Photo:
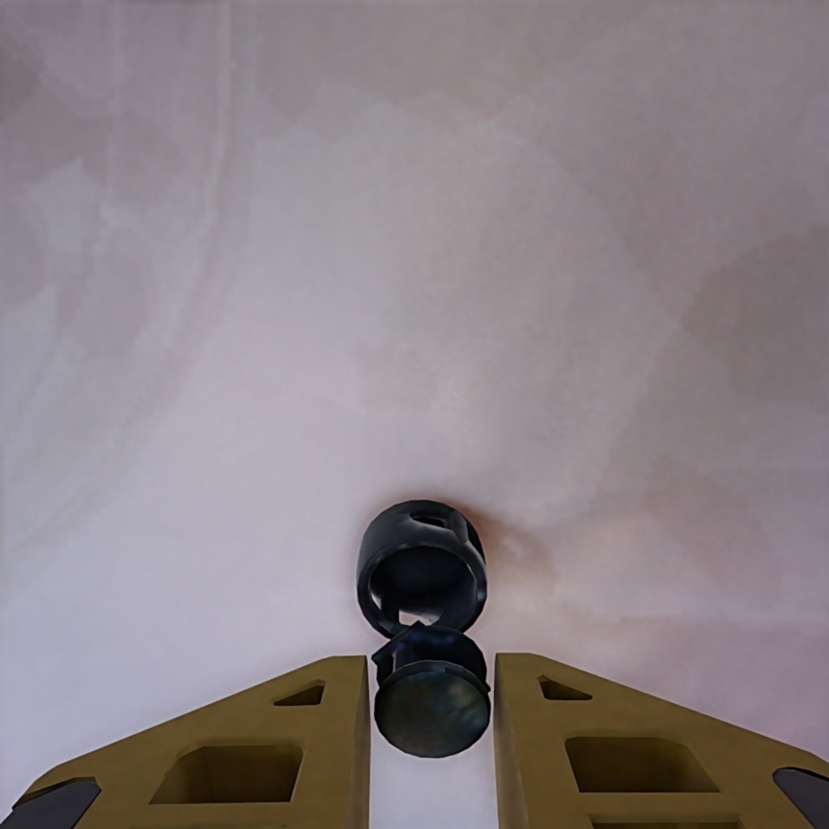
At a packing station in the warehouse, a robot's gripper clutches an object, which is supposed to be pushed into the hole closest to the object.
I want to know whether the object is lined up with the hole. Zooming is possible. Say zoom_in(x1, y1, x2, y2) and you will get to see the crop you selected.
zoom_in(320, 450, 630, 760)
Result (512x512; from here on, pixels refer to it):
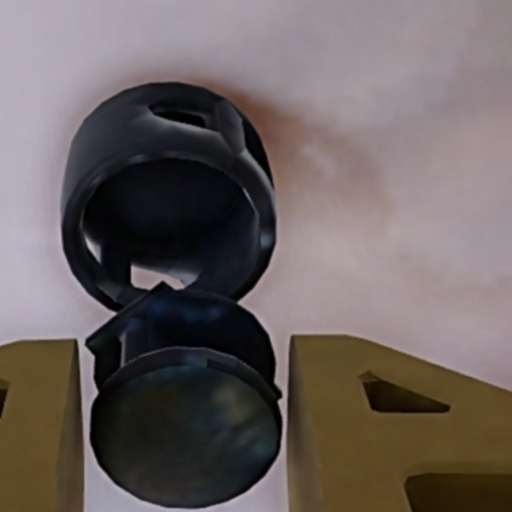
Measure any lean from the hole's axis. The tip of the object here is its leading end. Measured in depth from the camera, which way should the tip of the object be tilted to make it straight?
Away from the camera
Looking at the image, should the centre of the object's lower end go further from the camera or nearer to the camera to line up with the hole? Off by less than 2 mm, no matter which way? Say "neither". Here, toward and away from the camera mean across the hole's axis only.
Nearer
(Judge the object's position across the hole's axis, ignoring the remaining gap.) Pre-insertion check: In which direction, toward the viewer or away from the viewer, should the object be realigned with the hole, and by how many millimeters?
Toward the viewer, 7.2 mm
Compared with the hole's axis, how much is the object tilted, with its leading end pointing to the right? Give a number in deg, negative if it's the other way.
+1
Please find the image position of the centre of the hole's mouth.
[169, 238]
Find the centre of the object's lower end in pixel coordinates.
[184, 362]
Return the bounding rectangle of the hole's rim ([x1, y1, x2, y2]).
[80, 160, 258, 312]
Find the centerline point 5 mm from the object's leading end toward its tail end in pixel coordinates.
[185, 411]
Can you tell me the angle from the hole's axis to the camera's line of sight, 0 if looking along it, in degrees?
34
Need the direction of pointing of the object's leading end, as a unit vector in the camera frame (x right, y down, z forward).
[0.00, -0.38, 0.93]
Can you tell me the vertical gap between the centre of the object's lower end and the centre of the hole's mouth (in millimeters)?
5.0
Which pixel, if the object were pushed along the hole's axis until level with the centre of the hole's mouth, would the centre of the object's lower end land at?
[182, 318]
